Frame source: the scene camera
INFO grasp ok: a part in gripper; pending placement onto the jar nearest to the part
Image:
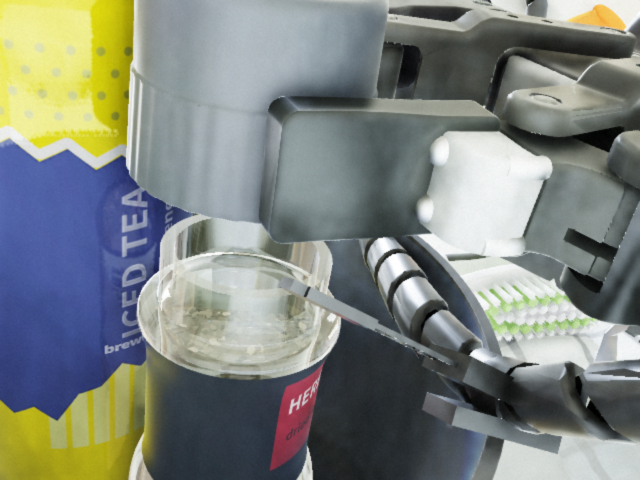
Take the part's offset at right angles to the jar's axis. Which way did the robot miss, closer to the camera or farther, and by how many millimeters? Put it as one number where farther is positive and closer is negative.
+4 mm
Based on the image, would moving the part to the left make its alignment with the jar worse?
Yes
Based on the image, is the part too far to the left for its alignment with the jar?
Yes
